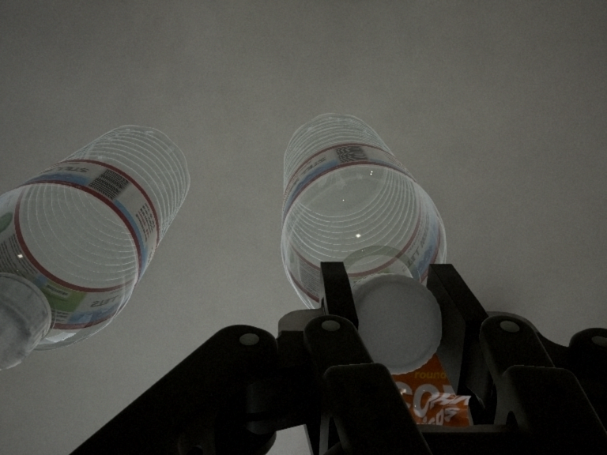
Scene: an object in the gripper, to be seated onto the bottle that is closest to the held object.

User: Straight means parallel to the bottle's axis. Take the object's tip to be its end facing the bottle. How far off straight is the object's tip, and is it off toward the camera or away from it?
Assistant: 23°, away from the camera
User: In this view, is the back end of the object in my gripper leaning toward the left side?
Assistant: No
